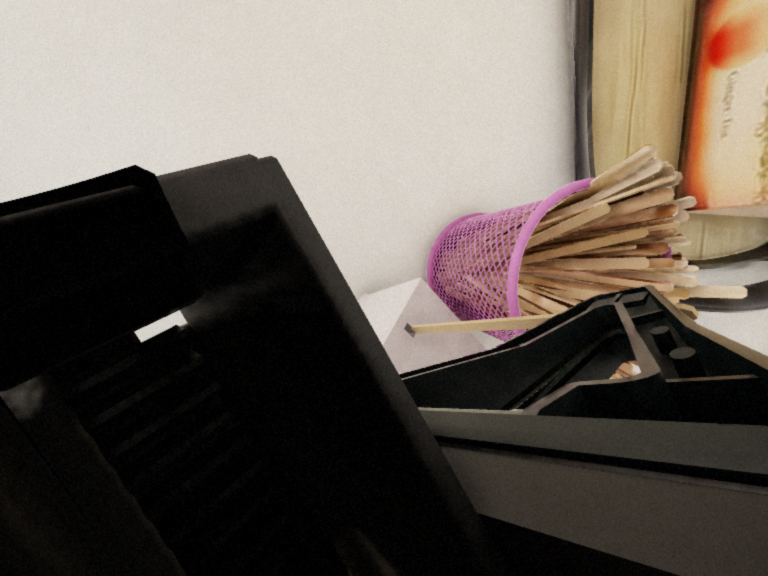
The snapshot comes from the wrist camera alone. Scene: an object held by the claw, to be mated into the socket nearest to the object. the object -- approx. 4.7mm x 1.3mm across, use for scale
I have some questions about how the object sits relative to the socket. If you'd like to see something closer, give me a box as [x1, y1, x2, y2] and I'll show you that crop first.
[360, 290, 460, 390]
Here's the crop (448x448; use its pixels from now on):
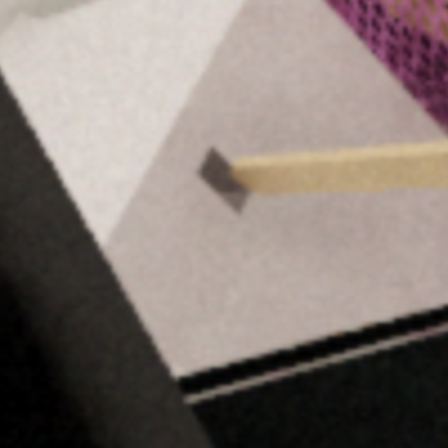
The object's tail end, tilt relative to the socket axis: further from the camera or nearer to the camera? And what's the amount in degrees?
nearer, 11°
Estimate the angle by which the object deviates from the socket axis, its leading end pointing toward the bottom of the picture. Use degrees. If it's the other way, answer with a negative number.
-3
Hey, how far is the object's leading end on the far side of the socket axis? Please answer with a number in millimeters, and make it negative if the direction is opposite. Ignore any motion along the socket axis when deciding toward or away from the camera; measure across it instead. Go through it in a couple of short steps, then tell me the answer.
Leading end at (242, 177), socket at (225, 180)
Gap along the axis ≈ 5.6 mm
Pushed straight in, it lands at (207, 183)
Its miss has a component of 18.5 px nearer to the camera
Scale that way ≈ 6.97 px/mm
Offset = 18.5 / 6.97 = 2.7 mm
=> -2.7
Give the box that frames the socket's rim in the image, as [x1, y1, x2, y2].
[197, 146, 253, 215]
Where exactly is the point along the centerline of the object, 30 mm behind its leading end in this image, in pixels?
(421, 166)
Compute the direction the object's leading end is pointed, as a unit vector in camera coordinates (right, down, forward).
[-0.46, 0.13, 0.88]
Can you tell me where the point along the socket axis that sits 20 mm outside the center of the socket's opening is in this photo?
(359, 157)
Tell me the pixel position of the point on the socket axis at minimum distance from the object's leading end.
(260, 174)
